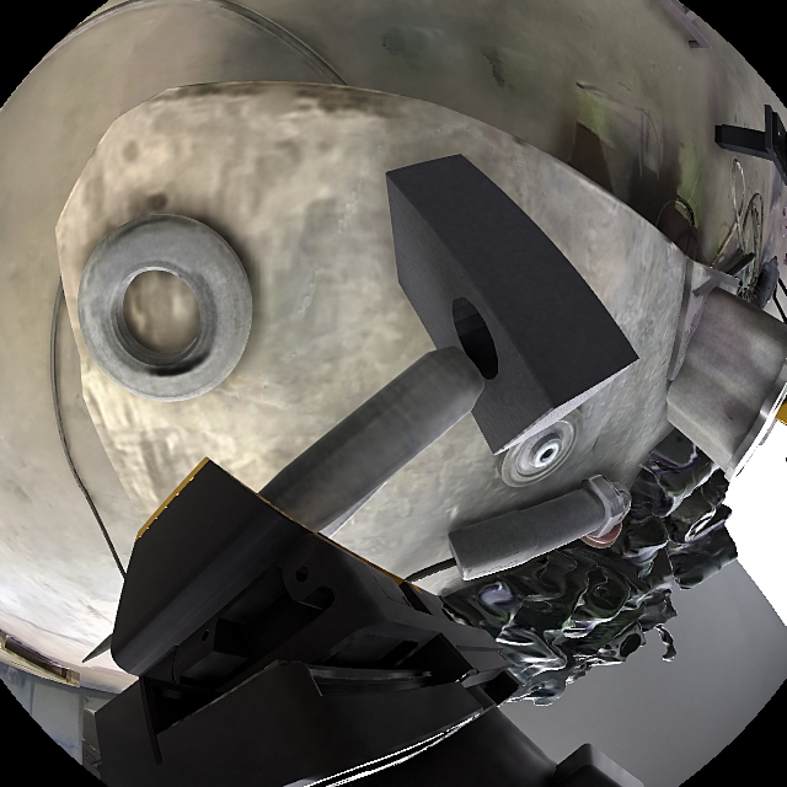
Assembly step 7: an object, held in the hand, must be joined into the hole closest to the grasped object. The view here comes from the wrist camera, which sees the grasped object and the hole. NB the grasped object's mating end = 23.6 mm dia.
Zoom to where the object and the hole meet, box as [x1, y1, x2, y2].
[170, 230, 540, 600]
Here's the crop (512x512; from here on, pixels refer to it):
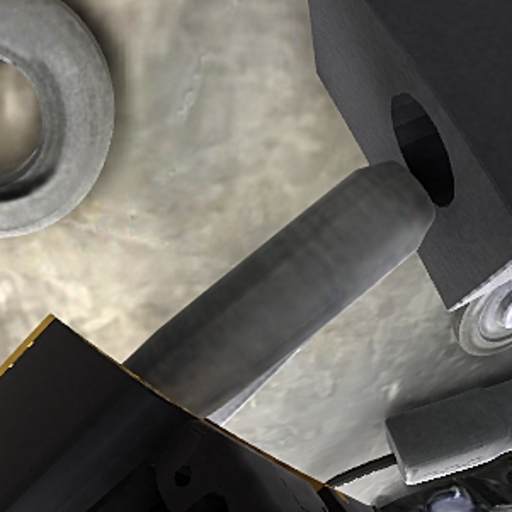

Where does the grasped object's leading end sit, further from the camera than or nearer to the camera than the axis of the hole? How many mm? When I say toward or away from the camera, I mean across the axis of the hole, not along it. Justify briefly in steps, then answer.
Leading end at [410, 189], hole at [420, 150]
Gap along the axis ≈ 4.9 mm
Pushed straight in, it lands at [427, 181]
Its miss has a component of 6.1 px further from the camera
Scale that way ≈ 1.4 px/mm
Offset = 6.1 / 1.4 = 4.4 mm
So: Further, 4.4 mm

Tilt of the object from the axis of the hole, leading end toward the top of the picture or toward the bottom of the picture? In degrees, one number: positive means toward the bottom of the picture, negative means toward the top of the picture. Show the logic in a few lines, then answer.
Leading end at [410, 189]
50 mm back along its center line: [246, 323]
If it were straight, that would be at [216, 275]
The difference has a component of 55.9 px toward the bottom of the picture
At about 4.3 px/mm, that's 55.9 / 4.3 = 13.0 mm
Its rear end leans asin(13.0 / 50) = 15° that way, so its leading end points toward the top of the picture
So: -15
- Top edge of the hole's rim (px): [394, 93]
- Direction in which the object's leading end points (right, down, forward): [0.77, -0.63, 0.08]
